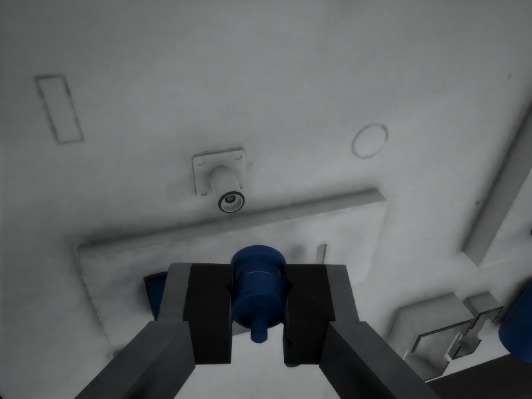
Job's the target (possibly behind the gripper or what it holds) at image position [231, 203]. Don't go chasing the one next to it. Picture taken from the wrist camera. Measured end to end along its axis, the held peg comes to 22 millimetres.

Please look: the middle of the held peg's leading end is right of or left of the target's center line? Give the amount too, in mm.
Right, 0.4 mm
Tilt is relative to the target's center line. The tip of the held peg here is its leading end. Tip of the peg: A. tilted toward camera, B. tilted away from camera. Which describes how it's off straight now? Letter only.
B
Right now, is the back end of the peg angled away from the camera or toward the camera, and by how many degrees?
Toward the camera, 9 degrees
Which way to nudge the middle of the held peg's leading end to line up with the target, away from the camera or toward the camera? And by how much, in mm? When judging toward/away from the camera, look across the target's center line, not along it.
Toward, 0.2 mm
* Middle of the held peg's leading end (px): [258, 265]
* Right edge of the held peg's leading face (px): [285, 259]
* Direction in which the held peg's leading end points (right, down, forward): [-0.02, -0.57, 0.82]
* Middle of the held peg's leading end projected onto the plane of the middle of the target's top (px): [233, 203]
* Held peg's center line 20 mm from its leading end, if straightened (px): [284, 330]
